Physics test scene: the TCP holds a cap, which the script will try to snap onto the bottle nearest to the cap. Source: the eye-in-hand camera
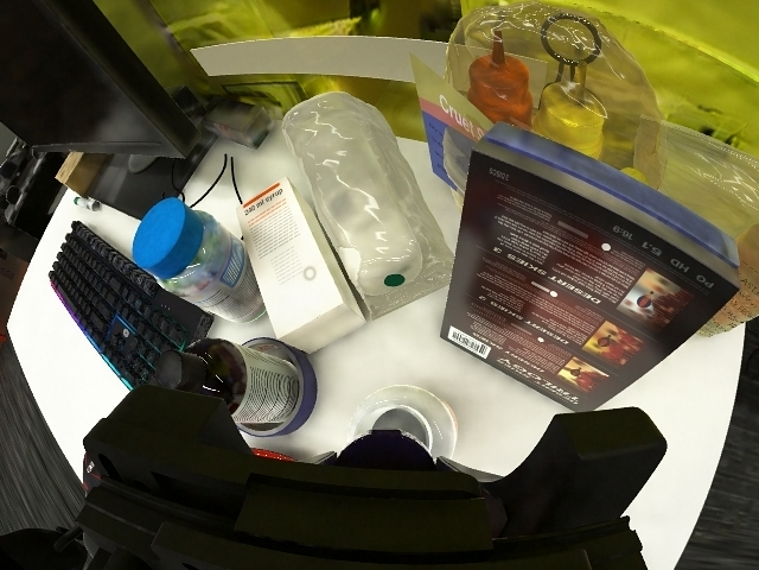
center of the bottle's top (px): [390, 441]
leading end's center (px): [385, 475]
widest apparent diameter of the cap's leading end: 101 px
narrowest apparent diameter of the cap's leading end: 93 px
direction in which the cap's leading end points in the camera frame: [0.03, 0.27, 0.96]
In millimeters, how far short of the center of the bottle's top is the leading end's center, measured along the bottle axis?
Unclear when looking along the axis: about 0 to 17 mm. A look from the side would help.
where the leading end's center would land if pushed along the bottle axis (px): [391, 471]
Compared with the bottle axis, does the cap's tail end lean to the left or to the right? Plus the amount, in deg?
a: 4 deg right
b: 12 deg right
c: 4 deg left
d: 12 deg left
b
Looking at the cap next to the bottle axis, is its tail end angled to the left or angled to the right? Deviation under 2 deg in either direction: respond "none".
right
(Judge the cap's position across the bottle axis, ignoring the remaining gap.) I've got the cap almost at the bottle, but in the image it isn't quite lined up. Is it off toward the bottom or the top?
bottom
